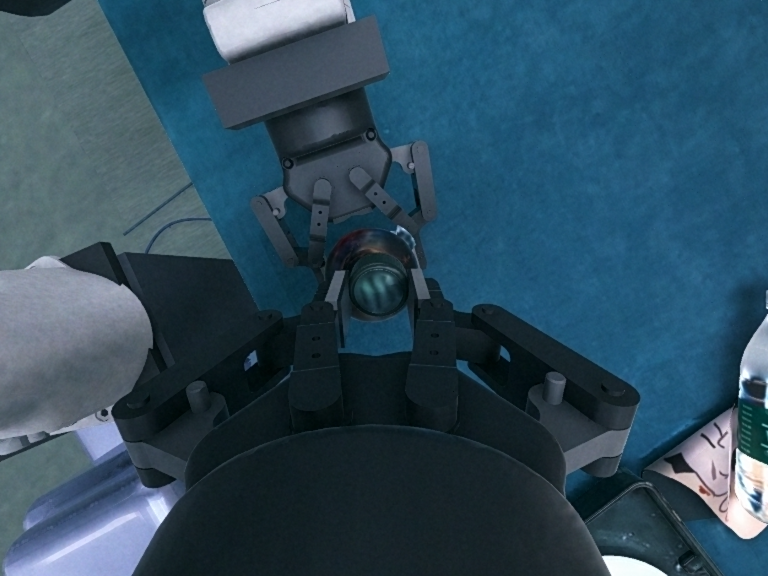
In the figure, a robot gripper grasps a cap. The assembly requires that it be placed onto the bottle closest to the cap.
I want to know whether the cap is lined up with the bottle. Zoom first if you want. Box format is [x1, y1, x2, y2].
[310, 220, 450, 360]
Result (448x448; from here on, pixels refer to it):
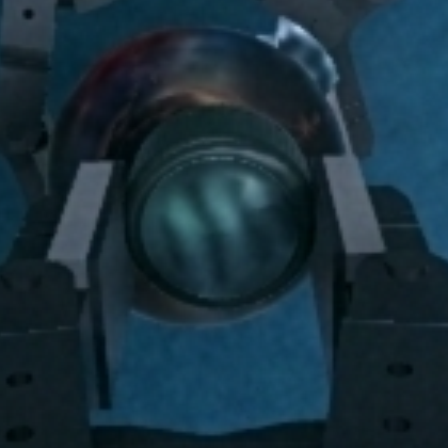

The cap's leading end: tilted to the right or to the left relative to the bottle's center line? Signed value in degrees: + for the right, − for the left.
-1

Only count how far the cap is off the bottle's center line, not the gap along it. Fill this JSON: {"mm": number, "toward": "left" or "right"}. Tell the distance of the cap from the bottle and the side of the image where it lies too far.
{"mm": 6.3, "toward": "right"}

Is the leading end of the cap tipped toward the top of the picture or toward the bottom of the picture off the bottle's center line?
Up

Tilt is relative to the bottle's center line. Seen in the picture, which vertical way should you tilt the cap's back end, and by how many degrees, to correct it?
Up, 23°

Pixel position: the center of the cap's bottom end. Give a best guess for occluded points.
(220, 186)

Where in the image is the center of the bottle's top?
(184, 182)

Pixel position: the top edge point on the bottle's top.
(184, 108)

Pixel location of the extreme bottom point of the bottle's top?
(185, 256)

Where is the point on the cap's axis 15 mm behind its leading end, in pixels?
(220, 228)

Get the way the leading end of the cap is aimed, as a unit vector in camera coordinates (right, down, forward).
[-0.01, -0.43, 0.90]

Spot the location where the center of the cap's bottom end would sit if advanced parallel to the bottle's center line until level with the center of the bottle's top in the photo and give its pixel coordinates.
(221, 184)
